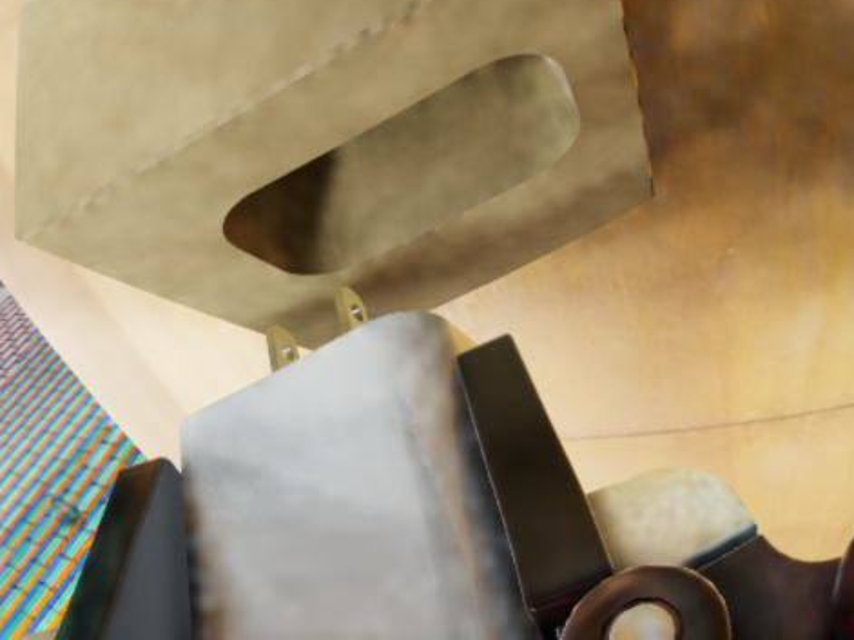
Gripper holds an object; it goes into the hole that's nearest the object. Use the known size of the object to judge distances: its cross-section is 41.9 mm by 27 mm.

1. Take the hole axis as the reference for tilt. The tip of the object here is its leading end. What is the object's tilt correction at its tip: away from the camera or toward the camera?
The tip needs 15° toward the camera.
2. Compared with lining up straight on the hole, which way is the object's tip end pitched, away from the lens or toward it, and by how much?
Away from the lens, 15°
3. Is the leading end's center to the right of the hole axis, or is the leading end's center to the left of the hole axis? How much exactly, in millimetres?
left, 17.4 mm
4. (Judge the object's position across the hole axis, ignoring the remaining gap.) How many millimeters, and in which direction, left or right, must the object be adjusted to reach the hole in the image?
17.4 mm, right
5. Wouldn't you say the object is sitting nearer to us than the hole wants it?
No
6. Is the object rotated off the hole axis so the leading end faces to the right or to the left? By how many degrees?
0°
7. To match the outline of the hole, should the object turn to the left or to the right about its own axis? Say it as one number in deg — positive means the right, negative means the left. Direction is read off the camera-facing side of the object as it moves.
4
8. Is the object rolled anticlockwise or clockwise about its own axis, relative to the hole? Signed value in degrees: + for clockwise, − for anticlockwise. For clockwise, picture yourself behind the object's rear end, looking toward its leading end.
-4
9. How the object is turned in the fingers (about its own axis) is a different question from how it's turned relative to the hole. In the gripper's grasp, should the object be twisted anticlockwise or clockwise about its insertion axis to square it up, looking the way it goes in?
Clockwise
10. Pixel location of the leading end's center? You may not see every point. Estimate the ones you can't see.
(312, 311)
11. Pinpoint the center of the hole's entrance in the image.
(410, 184)
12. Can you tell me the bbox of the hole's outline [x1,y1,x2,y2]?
[224, 54, 580, 274]
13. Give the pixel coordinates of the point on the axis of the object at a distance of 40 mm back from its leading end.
(365, 565)
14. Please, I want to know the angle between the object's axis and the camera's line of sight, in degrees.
55°
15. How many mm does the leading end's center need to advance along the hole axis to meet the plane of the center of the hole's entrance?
1.5 mm
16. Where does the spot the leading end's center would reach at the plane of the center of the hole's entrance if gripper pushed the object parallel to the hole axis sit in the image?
(310, 302)
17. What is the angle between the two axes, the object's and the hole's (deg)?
15°
